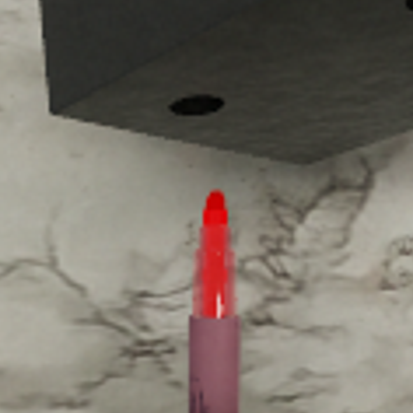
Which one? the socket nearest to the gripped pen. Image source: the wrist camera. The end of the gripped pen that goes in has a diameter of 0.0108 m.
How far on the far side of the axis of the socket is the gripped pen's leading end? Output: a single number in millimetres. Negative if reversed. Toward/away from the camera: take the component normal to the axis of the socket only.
0
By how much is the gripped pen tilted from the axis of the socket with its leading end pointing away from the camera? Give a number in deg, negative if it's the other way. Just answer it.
-9
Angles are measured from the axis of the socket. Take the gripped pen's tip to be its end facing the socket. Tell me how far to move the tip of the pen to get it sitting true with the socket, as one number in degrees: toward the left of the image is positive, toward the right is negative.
7°
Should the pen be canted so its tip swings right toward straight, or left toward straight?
Left
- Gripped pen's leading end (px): [215, 189]
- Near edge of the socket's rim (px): [195, 95]
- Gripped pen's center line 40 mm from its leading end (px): [214, 382]
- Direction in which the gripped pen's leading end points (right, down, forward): [0.01, -1.00, -0.04]
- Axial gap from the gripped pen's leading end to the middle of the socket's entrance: 18 mm
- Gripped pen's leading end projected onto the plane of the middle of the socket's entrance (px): [205, 105]
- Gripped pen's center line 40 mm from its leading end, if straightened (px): [238, 384]
